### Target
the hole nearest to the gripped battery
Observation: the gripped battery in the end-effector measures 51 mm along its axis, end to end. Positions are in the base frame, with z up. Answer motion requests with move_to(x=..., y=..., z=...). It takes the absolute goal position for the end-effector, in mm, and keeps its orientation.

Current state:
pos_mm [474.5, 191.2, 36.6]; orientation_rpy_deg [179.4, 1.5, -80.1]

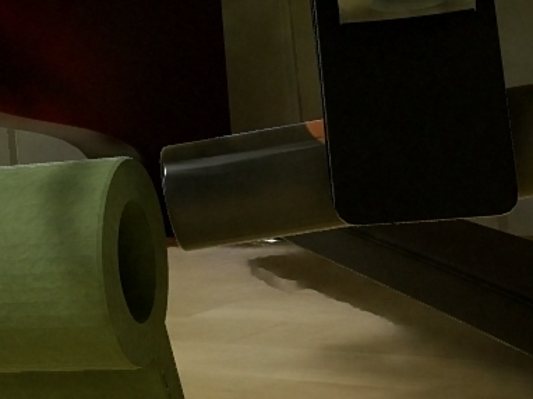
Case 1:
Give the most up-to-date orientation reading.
[179.4, 1.5, -80.1]

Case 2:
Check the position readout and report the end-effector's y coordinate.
191.2

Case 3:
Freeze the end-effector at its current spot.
move_to(x=474.5, y=191.2, z=36.6)
